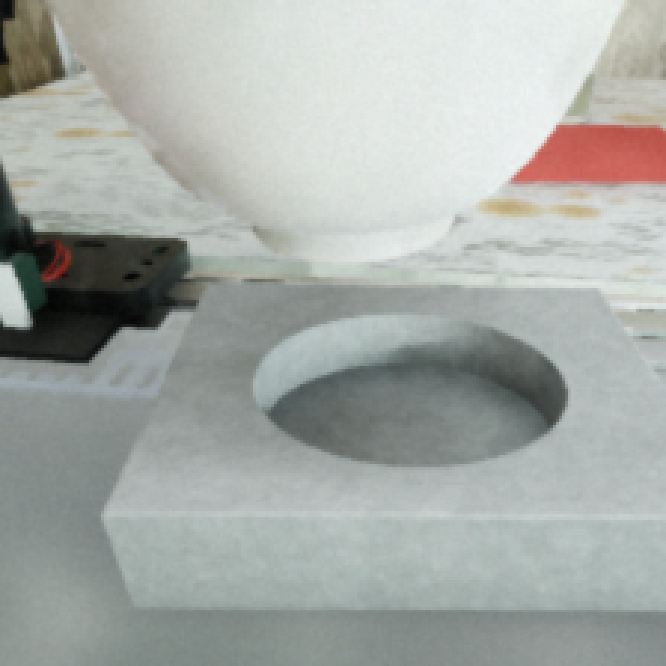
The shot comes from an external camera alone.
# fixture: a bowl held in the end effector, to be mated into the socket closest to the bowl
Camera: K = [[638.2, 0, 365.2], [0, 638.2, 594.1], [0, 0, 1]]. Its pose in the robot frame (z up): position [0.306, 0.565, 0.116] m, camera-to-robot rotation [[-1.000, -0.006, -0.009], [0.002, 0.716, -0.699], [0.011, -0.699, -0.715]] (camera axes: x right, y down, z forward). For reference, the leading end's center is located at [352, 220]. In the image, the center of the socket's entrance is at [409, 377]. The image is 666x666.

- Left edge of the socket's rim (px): [254, 373]
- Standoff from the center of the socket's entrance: 35.5 mm
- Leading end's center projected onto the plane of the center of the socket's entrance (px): [353, 357]

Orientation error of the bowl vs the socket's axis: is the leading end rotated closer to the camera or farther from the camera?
Farther

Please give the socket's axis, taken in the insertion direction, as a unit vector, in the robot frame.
[0.00, 0.00, -1.00]

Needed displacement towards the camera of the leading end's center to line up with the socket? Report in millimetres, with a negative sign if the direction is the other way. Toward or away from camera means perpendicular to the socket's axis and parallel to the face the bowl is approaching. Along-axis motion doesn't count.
+11.6

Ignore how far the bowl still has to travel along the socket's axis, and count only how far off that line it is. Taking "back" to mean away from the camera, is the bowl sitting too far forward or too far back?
too far back

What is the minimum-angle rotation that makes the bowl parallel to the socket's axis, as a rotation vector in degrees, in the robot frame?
[5, -3, 0]

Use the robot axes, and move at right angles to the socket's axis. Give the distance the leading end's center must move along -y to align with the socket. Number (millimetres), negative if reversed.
-12.1

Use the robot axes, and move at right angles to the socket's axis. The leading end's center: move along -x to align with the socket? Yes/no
Yes
